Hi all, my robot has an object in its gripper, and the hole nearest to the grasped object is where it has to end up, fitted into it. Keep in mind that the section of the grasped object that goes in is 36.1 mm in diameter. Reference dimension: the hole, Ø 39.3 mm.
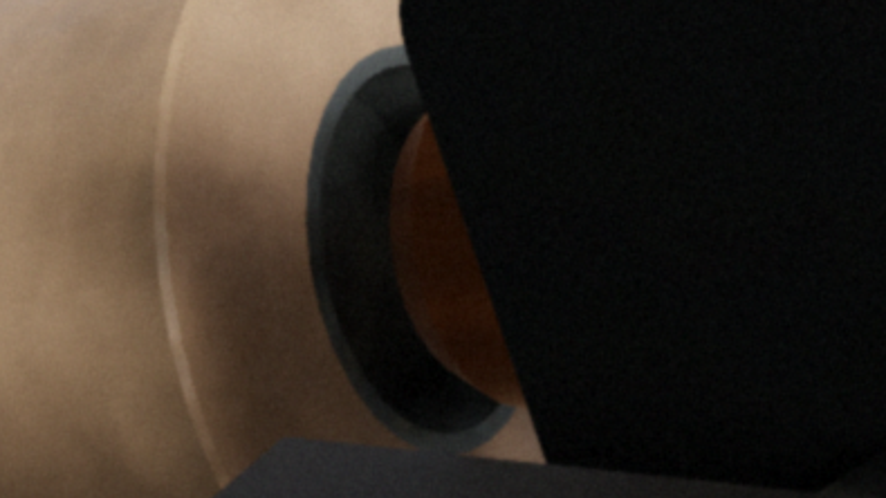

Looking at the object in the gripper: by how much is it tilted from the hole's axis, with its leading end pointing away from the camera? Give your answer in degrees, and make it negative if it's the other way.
1
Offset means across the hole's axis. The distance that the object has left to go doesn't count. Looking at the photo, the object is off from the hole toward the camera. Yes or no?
No
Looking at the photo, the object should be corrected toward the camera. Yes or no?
Yes
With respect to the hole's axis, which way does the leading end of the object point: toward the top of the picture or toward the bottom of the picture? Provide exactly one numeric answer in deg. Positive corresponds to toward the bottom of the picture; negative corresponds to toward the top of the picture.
-1
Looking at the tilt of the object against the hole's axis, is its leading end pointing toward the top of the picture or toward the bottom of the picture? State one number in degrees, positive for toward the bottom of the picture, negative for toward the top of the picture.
-1
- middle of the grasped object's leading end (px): (474, 240)
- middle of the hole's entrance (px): (434, 245)
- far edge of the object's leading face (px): (551, 227)
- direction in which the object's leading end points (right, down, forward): [-0.83, 0.19, 0.53]
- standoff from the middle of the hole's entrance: 2.5 mm
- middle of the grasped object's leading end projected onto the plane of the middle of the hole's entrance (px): (455, 243)
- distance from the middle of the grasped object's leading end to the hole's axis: 3.9 mm
